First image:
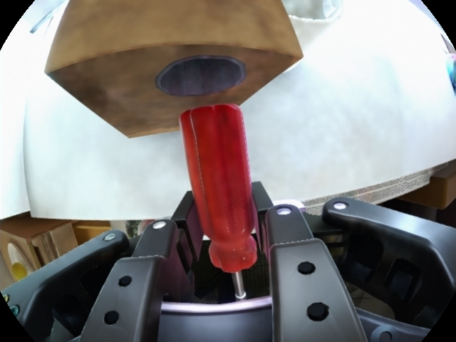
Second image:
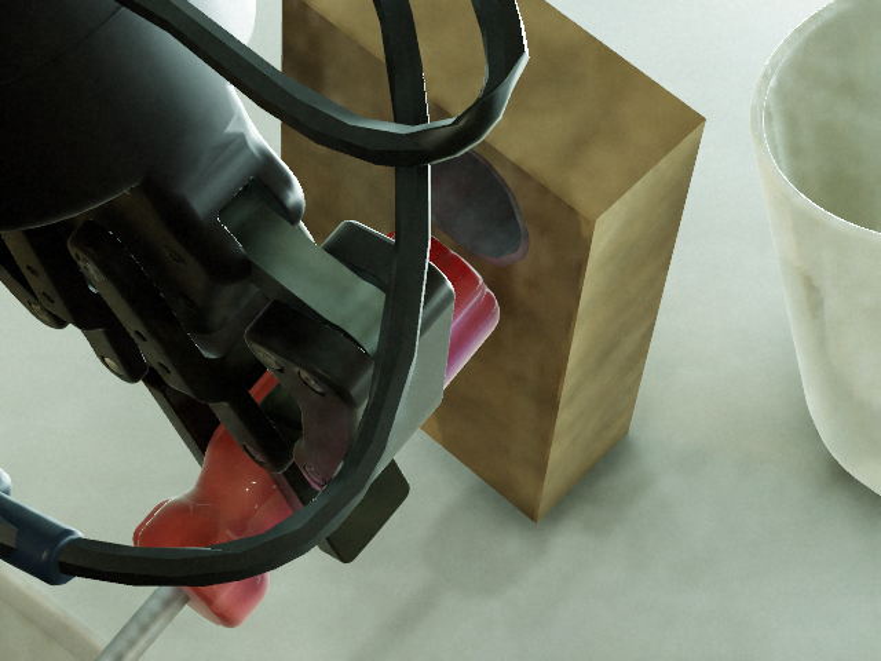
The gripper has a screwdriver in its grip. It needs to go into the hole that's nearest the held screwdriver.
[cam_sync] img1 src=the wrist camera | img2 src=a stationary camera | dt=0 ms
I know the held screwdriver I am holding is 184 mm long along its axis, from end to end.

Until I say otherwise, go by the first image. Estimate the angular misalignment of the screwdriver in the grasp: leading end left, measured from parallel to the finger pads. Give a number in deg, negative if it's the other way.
-1
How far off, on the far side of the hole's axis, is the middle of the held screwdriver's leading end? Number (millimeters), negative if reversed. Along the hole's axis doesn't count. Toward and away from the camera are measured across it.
14.2
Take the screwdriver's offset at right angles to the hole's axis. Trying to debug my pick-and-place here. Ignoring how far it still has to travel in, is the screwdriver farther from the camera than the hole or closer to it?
Farther
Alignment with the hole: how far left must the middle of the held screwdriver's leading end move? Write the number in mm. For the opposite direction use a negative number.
1.9
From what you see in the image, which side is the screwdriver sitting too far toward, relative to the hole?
The right
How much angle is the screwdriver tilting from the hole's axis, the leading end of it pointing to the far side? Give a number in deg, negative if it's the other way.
-11
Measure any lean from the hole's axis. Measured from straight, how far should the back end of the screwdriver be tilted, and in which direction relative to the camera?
11°, toward the camera
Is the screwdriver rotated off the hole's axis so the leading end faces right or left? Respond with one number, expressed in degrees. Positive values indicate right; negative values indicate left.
-1
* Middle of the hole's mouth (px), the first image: [201, 79]
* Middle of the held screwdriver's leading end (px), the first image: [209, 106]
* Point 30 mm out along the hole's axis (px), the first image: [211, 154]
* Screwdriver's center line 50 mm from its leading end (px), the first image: [224, 206]
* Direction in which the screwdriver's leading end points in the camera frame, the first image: [-0.14, -0.96, -0.26]
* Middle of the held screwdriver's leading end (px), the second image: [452, 267]
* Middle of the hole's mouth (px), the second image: [461, 194]
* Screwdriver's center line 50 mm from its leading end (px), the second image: [297, 446]
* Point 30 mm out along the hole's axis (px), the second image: [361, 283]
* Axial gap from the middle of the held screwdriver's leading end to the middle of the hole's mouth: 7.6 mm
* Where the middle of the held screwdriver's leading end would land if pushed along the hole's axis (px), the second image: [476, 245]
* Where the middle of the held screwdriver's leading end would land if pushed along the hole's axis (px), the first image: [207, 91]
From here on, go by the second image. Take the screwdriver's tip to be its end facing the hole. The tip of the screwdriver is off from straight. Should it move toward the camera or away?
away
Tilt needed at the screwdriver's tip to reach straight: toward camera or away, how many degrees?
Away, 9°
